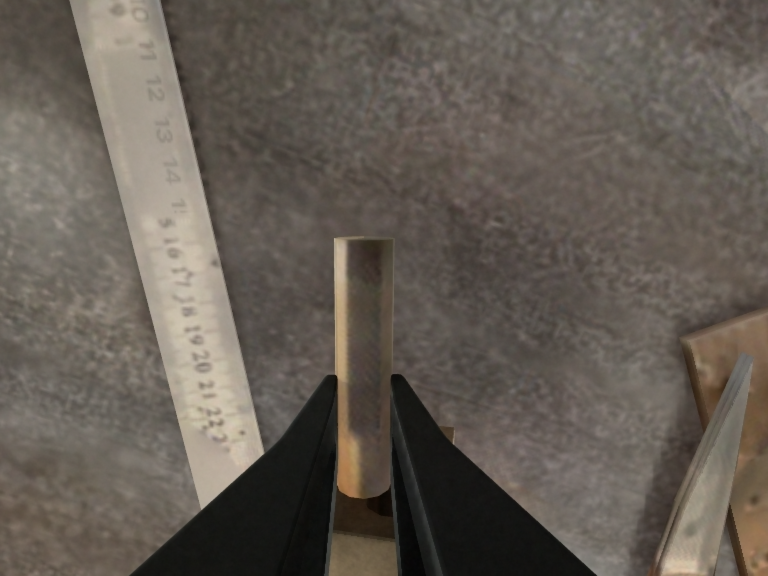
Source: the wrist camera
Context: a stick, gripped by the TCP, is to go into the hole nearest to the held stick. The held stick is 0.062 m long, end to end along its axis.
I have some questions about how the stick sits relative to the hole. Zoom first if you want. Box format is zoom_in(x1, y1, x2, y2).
zoom_in(270, 290, 550, 570)
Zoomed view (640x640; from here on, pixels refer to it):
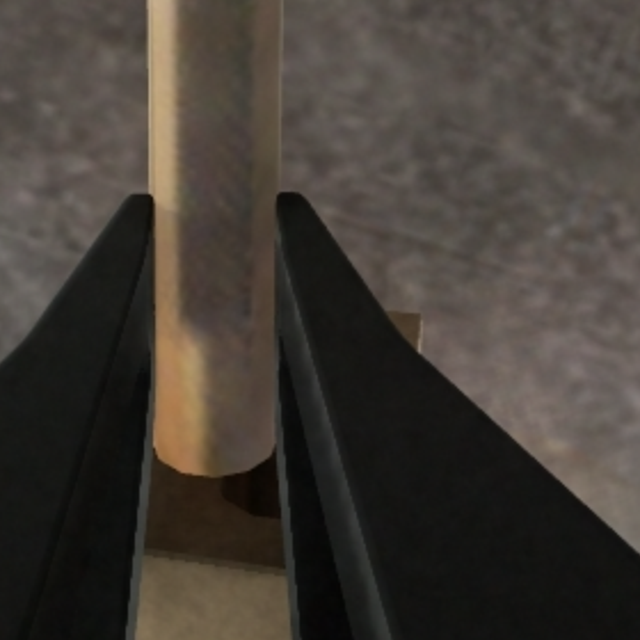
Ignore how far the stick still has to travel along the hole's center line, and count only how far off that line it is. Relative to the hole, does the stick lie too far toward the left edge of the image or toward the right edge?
It lies too far toward the left edge.
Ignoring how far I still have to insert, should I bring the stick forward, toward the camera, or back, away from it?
I should bring it back.
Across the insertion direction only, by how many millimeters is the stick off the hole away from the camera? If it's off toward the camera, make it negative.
-1.1 mm
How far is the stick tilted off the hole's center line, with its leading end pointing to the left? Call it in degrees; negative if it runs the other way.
0
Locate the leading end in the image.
(214, 439)
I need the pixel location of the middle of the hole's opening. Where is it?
(287, 473)
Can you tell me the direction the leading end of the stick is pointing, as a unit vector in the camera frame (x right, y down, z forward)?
[0.00, 0.98, 0.18]
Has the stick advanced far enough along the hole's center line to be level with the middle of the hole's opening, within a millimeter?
no
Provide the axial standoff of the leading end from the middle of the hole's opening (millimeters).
5.0 mm
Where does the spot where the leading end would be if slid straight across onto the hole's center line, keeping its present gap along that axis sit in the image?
(287, 433)
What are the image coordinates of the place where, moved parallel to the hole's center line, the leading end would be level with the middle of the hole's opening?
(215, 479)
